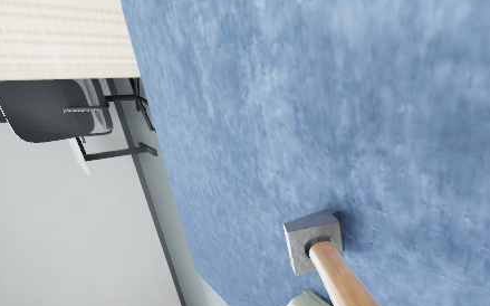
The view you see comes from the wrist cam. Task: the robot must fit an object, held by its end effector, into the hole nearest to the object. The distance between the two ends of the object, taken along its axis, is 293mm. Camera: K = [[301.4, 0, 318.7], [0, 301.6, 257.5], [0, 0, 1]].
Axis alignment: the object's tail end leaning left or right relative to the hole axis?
left
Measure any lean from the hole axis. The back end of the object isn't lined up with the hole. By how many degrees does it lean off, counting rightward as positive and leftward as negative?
-2°
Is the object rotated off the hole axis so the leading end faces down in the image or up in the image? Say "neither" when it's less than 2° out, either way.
neither
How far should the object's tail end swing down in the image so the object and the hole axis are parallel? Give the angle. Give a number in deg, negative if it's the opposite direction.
1
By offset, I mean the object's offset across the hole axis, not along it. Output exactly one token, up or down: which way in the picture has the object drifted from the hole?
up
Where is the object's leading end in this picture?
(322,251)
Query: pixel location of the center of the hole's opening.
(319,247)
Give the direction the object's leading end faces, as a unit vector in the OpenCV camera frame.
[-0.18, -0.34, 0.92]
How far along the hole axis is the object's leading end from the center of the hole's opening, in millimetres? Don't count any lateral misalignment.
Can't tell exactly at this size: roughly 2 to 35 mm. A closer look would settle it.
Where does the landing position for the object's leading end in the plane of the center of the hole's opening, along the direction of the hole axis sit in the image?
(318,245)
